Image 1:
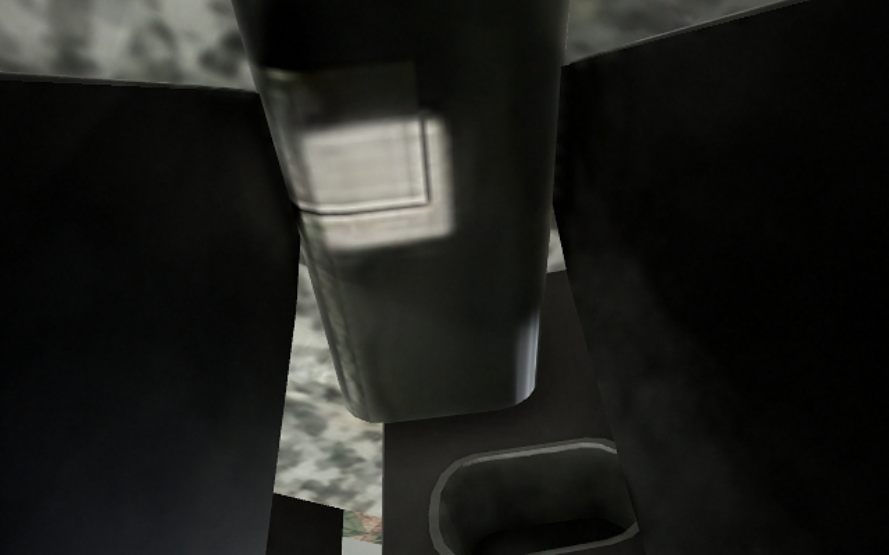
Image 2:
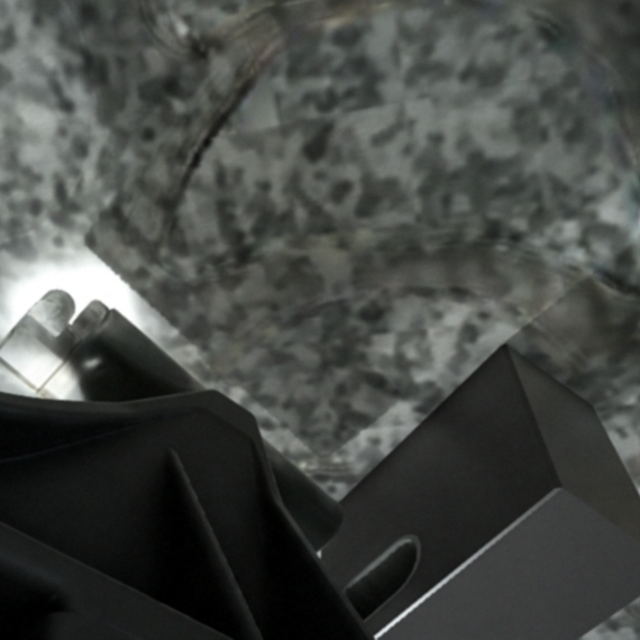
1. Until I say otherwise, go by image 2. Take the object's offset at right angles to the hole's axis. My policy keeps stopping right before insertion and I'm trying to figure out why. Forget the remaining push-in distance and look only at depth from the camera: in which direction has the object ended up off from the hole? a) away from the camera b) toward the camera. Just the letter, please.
a

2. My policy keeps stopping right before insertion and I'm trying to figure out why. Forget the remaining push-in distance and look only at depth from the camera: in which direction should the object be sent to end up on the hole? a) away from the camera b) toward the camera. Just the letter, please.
b

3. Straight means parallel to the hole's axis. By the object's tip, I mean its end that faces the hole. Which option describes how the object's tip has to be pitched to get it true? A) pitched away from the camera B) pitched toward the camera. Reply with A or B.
B

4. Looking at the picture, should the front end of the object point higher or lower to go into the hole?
higher

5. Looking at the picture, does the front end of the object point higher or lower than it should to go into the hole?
lower
